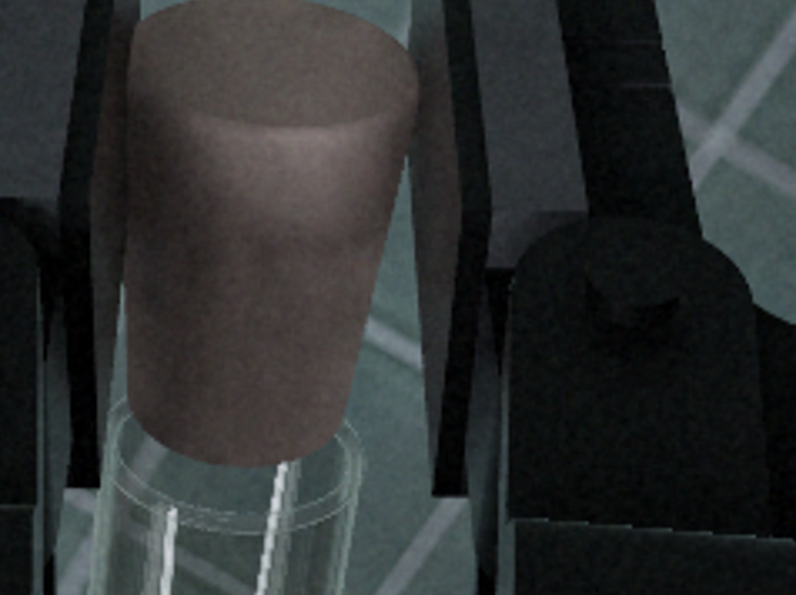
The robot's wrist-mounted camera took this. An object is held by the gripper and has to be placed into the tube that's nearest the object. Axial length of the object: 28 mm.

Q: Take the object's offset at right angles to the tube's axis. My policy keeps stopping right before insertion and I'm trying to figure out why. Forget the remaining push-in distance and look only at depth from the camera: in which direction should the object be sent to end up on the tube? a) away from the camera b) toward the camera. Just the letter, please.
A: a
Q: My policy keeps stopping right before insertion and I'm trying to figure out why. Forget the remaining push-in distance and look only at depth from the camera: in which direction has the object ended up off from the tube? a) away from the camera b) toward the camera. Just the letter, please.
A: b
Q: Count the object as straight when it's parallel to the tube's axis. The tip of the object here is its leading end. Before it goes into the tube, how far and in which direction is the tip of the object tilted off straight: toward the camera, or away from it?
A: 3° away from the camera
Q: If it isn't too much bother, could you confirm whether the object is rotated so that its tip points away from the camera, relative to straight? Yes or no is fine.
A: Yes
